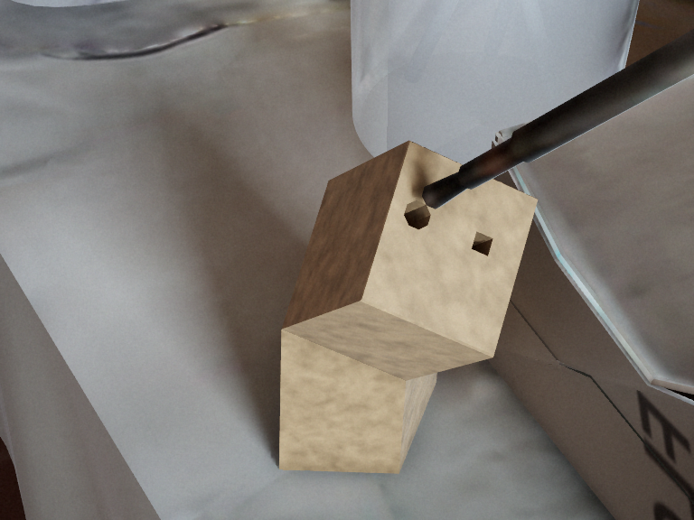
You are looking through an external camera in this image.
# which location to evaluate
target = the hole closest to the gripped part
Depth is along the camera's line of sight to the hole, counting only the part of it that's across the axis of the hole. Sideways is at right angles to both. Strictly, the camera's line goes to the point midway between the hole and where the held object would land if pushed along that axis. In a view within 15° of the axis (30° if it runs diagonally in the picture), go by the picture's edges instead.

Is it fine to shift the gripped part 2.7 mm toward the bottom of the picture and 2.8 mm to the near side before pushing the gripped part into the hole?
Not yet. Swing the gripped part's back end 3 degrees toward the bottom of the picture and 4 degrees to the near side, pivoting on its leading end. Then make that move, and guide it straight in.

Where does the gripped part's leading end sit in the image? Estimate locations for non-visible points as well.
(431, 197)

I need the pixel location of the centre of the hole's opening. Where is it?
(417, 214)

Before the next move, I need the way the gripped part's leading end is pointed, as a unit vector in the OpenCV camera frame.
[-0.45, 0.24, 0.86]

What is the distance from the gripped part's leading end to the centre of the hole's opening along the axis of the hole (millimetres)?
5.8

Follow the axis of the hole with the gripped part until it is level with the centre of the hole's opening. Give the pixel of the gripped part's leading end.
(421, 201)

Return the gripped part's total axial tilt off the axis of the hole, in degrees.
5
